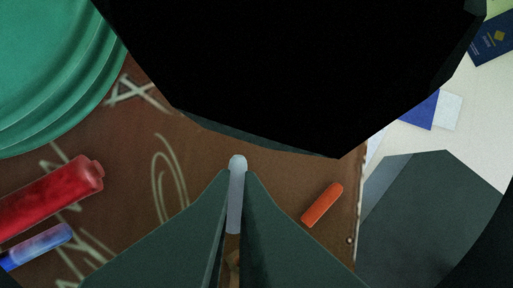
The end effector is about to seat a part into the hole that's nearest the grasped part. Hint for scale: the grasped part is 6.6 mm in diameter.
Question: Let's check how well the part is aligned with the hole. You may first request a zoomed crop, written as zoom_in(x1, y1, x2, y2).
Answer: zoom_in(150, 98, 340, 288)
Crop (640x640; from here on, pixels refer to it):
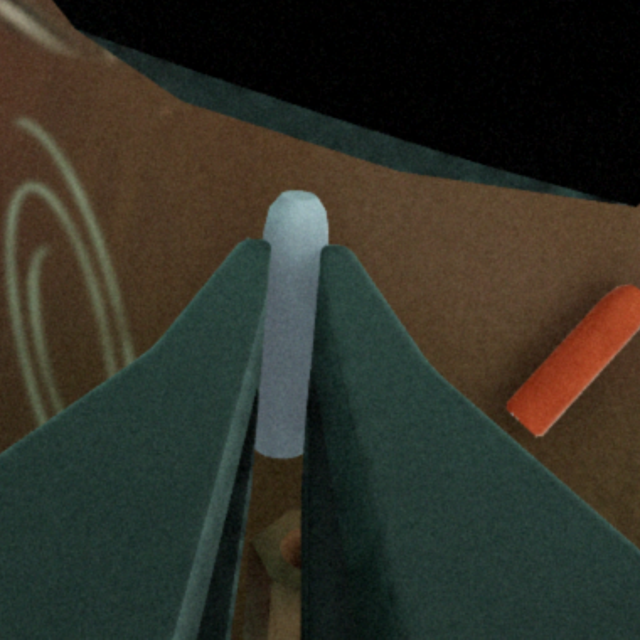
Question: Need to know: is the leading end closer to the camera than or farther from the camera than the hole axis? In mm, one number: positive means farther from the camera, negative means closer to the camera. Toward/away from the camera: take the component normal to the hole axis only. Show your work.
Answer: Leading end at (279, 446), hole at (315, 548)
Gap along the axis ≈ 8.3 mm
Pushed straight in, it lands at (275, 510)
Its miss has a component of 35.4 px farther from the camera
Scale that way ≈ 5.92 px/mm
Offset = 35.4 / 5.92 = 6.0 mm
Final answer: 6.0
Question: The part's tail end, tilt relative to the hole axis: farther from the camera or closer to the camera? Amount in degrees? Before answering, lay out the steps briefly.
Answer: If it were straight, the part would be seen about 56° from end-on
It's seen about 63° from end-on
Its tail end leans 63 - 56 = 7° farther from the camera, so its leading end points closer to the camera
Final answer: farther, 7°
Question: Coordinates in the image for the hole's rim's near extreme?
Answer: (314, 572)
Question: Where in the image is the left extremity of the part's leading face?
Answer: (248, 443)
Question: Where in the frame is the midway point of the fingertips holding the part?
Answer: (291, 289)
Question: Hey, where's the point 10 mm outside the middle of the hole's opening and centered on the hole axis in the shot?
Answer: (322, 469)
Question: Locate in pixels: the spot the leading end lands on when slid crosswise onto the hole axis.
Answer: (321, 482)
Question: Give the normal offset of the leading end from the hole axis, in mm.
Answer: 7.6 mm
